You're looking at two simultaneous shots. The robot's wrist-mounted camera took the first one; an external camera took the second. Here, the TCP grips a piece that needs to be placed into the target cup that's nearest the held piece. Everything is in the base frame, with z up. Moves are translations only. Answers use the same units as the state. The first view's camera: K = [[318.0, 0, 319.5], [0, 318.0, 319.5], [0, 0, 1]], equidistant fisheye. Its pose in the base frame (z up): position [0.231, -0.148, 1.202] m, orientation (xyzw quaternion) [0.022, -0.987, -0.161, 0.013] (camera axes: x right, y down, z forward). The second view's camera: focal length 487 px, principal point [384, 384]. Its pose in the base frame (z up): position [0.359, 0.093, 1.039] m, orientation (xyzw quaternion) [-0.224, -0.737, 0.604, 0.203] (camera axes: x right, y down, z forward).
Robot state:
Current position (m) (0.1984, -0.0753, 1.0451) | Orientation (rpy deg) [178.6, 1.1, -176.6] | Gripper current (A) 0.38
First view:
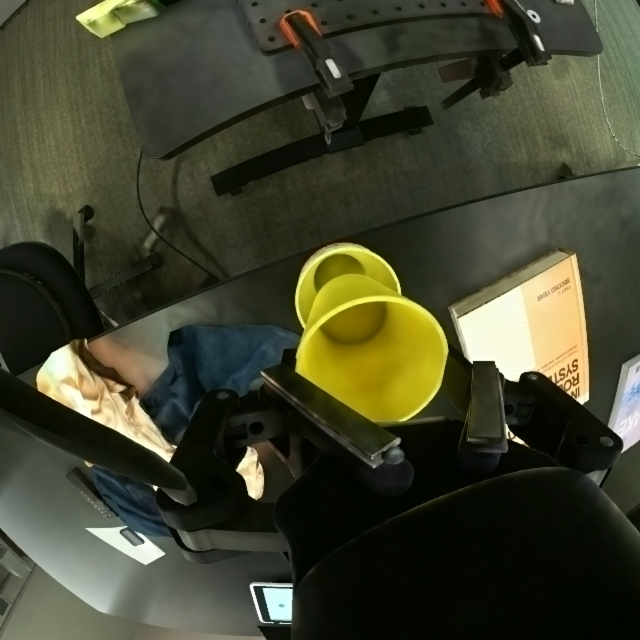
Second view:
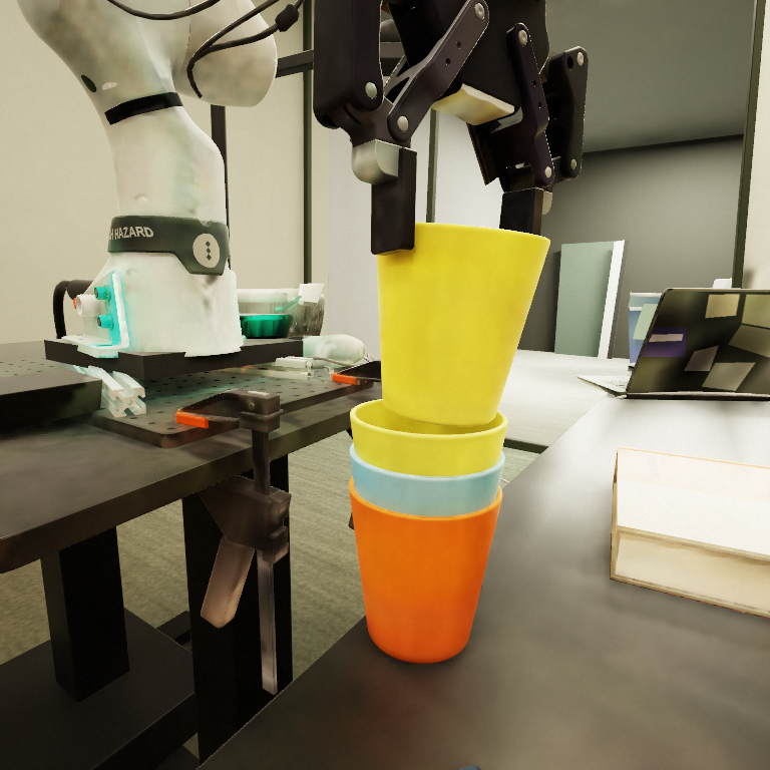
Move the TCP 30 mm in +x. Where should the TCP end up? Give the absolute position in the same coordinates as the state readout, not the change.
(0.2284, -0.0753, 1.0451)
